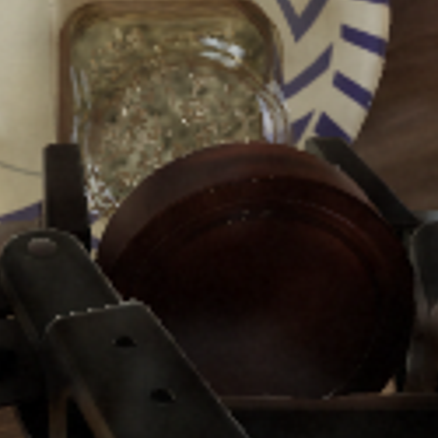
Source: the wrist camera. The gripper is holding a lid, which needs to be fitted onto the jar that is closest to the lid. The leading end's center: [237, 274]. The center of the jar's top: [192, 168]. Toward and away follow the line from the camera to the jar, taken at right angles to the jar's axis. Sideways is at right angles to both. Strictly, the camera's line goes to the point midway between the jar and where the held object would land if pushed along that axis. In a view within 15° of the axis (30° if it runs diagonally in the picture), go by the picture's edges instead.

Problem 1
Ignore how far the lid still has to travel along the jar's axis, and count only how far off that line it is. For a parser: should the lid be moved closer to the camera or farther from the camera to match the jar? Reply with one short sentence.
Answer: It should be moved closer to the camera.

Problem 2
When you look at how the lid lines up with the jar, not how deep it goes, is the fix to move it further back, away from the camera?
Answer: No
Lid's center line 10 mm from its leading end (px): [254, 312]
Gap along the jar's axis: 25.4 mm
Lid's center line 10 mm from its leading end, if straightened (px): [254, 313]
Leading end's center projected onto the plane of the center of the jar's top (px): [202, 197]
